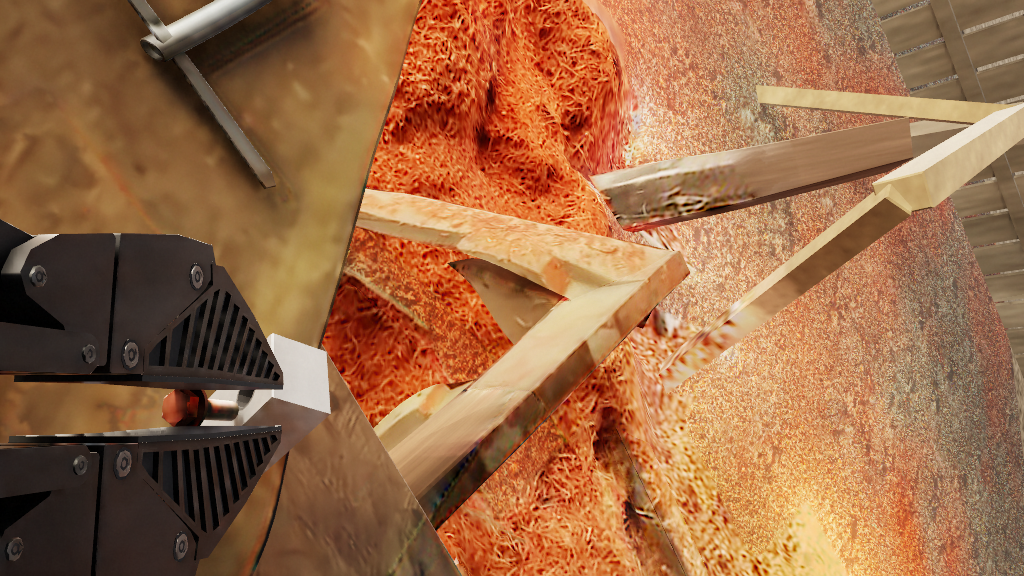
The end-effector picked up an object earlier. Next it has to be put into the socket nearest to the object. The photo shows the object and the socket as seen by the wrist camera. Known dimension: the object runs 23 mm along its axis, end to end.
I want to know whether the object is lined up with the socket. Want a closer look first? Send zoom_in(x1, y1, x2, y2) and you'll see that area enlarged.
zoom_in(130, 340, 290, 500)
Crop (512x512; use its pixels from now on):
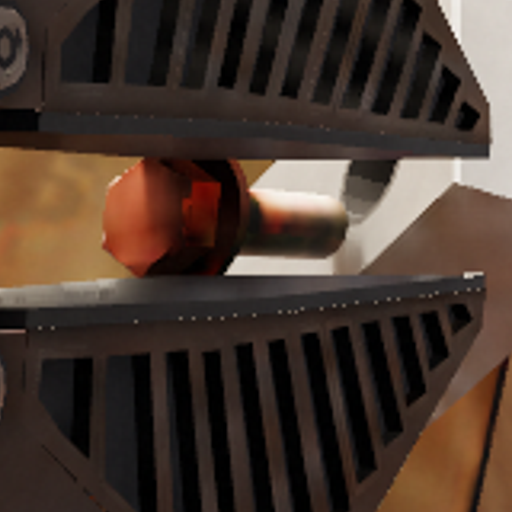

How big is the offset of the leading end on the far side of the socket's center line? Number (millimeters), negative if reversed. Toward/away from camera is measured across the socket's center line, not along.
-1.2

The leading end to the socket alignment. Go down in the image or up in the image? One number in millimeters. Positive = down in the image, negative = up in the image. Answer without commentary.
-6.2

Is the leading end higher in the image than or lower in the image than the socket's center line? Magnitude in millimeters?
Lower, 6.2 mm

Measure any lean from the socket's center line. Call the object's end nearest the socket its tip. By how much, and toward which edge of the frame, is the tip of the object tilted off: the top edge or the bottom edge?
8° toward the top edge

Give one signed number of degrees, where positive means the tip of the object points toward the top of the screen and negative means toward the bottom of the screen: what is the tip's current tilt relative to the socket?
8

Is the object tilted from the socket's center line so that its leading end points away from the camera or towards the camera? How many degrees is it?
Away, 28°

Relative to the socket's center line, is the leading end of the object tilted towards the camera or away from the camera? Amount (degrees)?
Away, 28°

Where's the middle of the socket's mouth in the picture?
(372, 166)

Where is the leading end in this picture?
(326, 228)

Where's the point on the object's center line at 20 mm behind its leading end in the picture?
(157, 222)

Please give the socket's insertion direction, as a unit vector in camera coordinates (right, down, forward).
[0.70, 0.35, 0.62]

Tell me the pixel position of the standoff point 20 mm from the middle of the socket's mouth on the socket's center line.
(156, 103)

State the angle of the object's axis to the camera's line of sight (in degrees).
40°

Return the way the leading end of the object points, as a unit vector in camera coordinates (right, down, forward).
[0.35, 0.17, 0.92]

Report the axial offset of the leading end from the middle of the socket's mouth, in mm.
2.6 mm

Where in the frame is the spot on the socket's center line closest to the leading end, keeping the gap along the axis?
(345, 158)

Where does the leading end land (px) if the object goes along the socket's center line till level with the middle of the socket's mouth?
(353, 235)

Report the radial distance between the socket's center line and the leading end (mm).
6.4 mm
